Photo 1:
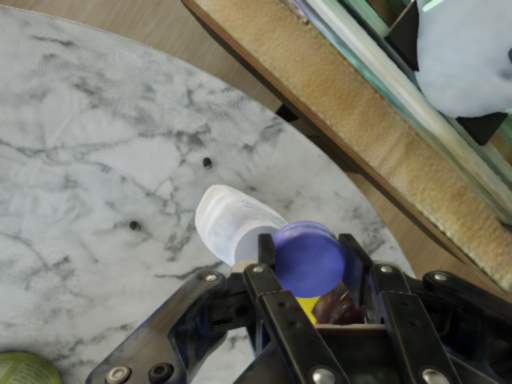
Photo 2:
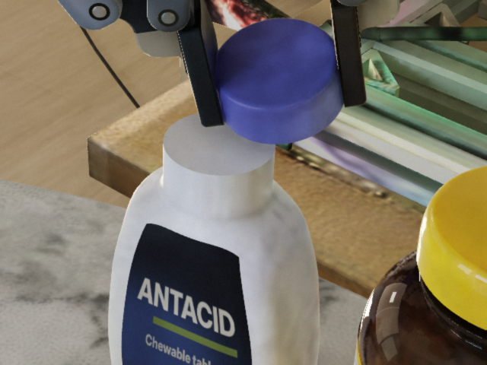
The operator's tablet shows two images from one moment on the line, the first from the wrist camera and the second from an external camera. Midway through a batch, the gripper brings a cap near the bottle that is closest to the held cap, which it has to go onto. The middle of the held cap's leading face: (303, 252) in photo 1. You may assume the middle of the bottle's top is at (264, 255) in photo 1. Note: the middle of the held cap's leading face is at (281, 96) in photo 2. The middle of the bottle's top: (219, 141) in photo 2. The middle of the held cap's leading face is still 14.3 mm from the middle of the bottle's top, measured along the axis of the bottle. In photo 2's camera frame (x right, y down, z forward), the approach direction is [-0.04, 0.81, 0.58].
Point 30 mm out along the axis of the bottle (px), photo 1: (279, 275)
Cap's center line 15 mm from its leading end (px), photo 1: (308, 269)
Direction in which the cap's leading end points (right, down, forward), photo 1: [-0.01, -0.38, 0.93]
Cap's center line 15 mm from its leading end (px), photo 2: (275, 61)
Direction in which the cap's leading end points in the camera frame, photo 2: [0.16, 0.62, 0.76]
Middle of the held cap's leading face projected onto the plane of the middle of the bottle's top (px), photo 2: (279, 134)
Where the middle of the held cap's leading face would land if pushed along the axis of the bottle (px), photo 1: (294, 244)
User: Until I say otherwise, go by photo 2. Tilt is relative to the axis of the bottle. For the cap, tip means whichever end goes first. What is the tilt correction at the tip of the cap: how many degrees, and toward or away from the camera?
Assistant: 16° toward the camera
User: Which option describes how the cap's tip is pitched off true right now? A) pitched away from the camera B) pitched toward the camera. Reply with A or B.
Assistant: A
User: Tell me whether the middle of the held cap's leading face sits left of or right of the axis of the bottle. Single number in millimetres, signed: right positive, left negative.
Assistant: 18.6
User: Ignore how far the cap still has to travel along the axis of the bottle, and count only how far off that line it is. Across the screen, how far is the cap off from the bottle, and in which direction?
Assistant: 18.6 mm to the right
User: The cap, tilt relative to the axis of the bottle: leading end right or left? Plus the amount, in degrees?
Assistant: Right, 11 degrees
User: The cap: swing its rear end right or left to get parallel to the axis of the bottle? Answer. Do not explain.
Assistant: Right
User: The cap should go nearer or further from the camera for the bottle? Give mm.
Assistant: Nearer, 5.6 mm.
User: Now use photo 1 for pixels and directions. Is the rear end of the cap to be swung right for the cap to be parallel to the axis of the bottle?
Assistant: Yes
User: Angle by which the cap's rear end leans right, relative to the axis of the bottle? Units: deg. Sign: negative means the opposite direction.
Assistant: -11
